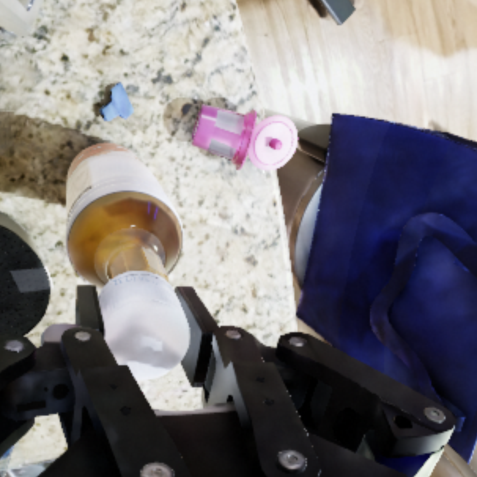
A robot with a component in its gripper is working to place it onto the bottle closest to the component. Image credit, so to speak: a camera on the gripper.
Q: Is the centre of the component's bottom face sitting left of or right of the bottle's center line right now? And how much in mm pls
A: 4.5 mm left

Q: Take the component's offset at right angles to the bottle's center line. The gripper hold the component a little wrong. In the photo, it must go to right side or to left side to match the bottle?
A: Right side

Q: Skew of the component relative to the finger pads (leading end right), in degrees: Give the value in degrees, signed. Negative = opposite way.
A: 4

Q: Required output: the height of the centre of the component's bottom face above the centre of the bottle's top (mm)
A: 34.9

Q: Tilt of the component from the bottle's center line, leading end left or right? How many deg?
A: 1° right

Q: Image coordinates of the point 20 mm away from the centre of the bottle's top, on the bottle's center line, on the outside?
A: (150, 316)

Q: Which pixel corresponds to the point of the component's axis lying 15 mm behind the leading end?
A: (140, 329)

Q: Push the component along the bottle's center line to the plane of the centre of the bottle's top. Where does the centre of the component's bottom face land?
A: (126, 268)

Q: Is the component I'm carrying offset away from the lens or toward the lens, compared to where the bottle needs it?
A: It's offset toward the lens.

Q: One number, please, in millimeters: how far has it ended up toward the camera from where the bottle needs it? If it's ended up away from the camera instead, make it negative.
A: +13.9 mm

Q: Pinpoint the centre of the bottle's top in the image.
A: (143, 292)

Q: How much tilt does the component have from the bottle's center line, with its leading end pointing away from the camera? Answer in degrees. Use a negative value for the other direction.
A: 6

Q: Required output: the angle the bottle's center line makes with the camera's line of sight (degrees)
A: 30

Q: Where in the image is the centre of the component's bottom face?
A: (136, 310)
